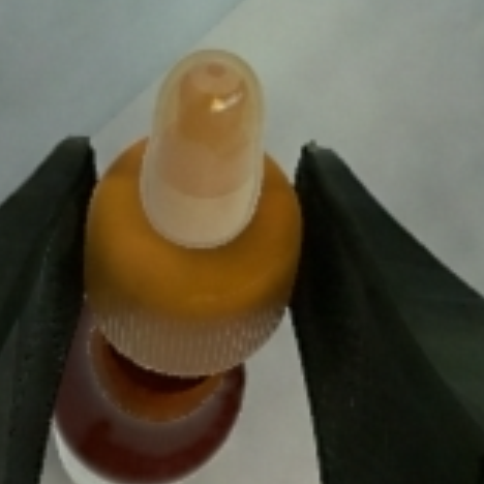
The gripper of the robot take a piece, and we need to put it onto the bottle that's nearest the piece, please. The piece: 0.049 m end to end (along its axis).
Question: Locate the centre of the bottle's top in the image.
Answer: [169, 323]
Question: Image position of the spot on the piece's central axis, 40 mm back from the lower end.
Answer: [205, 108]
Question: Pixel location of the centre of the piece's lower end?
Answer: [188, 269]
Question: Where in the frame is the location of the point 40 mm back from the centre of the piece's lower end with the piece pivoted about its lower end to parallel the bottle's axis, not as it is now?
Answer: [230, 154]
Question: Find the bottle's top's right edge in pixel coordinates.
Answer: [231, 325]
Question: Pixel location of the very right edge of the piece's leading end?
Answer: [290, 270]
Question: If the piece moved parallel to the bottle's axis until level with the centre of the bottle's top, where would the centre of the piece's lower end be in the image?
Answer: [169, 322]
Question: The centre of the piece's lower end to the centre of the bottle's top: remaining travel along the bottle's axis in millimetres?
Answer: Unclear when looking along the axis: probably 28 to 44 mm. A side view would help.
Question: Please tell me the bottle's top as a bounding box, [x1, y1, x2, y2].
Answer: [106, 261, 230, 392]
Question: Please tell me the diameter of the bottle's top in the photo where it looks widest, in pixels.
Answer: 133 px
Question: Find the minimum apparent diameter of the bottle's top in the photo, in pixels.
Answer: 124 px
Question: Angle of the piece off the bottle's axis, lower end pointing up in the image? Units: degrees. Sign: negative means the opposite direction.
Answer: -9
